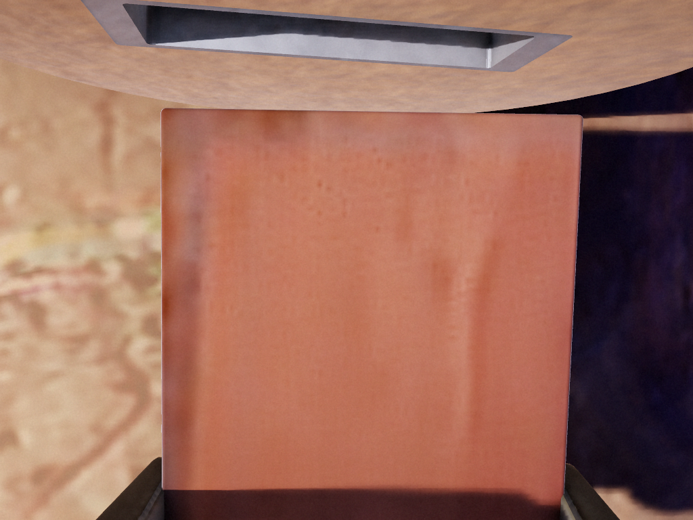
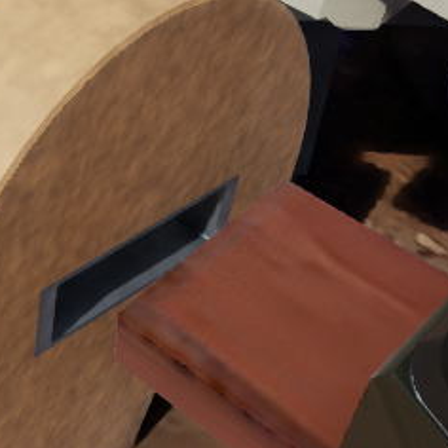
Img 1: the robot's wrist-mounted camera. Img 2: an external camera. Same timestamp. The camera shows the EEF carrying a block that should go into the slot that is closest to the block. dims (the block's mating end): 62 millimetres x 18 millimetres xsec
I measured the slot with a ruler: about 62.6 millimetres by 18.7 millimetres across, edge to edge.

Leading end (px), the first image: (369, 120)
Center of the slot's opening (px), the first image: (333, 40)
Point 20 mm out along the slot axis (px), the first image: (330, 162)
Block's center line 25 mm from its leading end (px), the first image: (365, 275)
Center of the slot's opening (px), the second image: (142, 261)
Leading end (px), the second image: (201, 266)
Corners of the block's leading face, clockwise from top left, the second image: (115, 313), (284, 176), (273, 227), (113, 361)
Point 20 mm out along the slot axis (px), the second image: (203, 303)
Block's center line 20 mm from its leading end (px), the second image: (265, 310)
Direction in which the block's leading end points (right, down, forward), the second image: [-0.70, -0.56, 0.43]
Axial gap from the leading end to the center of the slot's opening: 13.6 mm
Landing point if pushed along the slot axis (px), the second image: (159, 239)
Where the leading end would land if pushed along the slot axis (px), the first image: (371, 34)
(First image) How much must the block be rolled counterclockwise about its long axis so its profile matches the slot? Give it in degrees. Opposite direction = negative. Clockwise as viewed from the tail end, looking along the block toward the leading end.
-9.9
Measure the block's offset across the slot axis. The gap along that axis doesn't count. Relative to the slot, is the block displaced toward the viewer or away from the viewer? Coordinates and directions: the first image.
Toward the viewer
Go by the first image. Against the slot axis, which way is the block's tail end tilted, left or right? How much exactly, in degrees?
0.2° right
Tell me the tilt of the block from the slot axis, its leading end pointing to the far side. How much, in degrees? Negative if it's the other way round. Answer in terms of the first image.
-0.7
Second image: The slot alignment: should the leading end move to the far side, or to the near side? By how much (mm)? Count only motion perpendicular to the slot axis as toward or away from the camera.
1.1 mm to the near side
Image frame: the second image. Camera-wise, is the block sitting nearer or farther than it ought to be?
farther
